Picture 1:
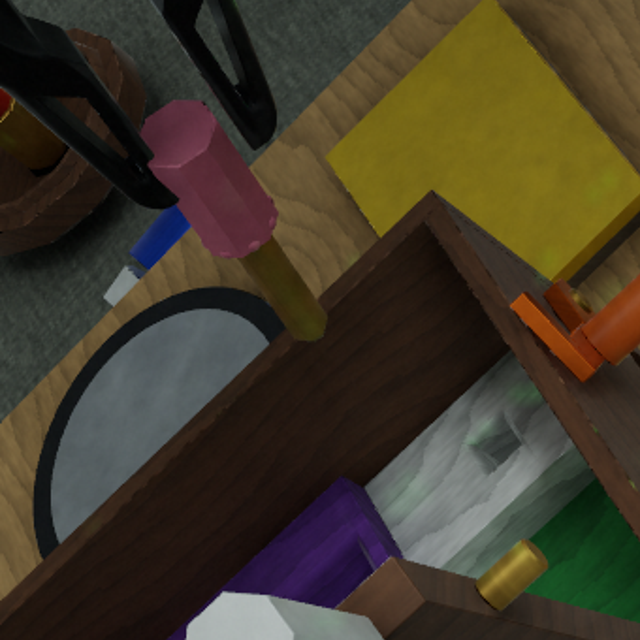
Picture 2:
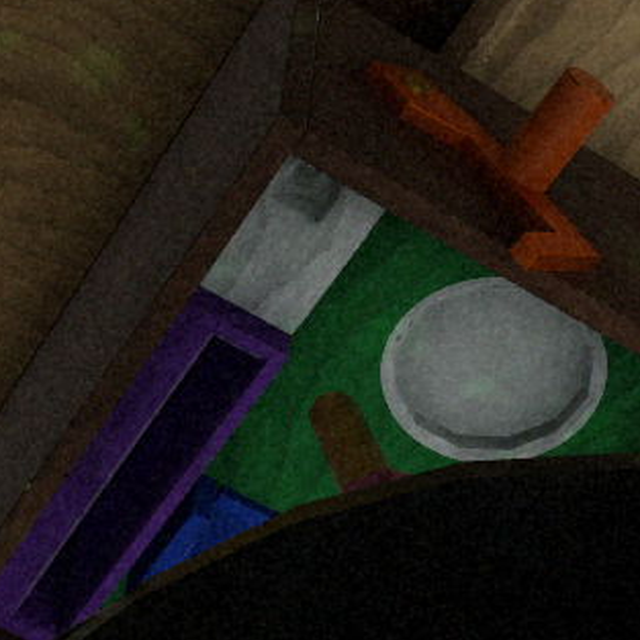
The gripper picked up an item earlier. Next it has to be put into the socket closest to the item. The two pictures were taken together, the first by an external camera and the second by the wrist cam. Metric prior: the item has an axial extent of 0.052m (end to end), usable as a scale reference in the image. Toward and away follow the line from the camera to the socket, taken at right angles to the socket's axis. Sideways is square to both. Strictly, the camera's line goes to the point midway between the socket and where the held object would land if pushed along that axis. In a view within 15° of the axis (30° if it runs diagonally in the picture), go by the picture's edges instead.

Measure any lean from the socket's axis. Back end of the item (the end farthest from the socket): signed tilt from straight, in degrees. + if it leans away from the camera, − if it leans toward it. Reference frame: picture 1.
-10°
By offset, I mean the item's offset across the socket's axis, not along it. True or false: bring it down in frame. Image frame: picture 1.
False
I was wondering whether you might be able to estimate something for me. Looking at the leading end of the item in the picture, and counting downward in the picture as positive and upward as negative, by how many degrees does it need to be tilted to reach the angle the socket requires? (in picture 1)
-13°
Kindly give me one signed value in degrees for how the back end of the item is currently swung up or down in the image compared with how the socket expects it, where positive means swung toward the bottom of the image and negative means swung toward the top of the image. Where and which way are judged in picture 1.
-13°
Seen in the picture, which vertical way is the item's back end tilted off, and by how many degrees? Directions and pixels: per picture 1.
Up, 13°
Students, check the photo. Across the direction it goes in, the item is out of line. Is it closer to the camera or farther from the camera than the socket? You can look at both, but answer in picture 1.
Closer
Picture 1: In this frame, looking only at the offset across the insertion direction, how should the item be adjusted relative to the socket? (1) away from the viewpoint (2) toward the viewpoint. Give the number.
1
